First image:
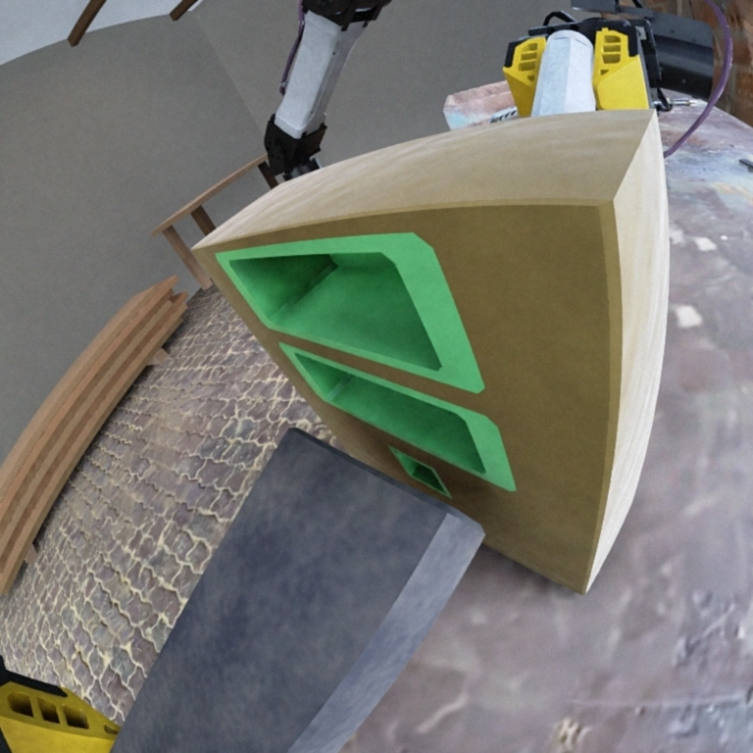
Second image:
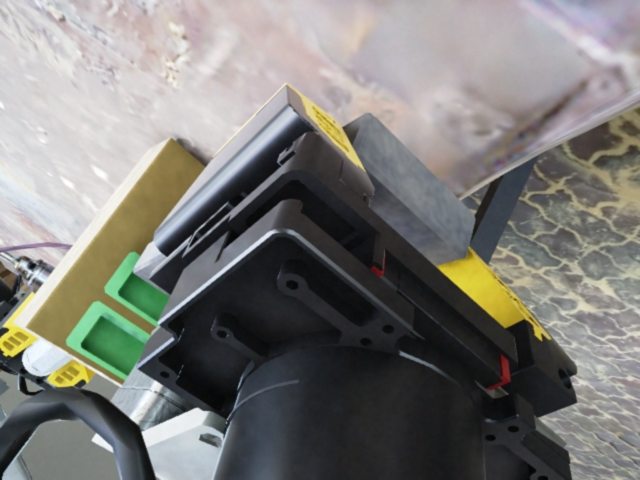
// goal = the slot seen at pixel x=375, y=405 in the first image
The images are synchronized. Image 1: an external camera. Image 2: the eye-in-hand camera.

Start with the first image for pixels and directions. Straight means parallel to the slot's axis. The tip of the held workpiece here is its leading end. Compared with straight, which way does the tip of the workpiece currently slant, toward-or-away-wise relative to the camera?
Toward the camera

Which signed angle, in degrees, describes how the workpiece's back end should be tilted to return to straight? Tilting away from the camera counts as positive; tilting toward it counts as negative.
-6°

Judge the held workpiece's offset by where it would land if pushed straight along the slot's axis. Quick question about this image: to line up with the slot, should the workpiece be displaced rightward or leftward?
It should be displaced leftward.

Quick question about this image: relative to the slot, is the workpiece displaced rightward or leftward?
It's displaced rightward.

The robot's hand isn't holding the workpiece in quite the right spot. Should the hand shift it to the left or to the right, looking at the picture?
It should shift it to the left.

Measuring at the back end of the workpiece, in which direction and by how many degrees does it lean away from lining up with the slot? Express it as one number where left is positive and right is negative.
-10°

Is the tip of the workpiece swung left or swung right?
It's swung left.

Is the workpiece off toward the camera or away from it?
away

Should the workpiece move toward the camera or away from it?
toward

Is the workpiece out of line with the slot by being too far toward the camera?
No
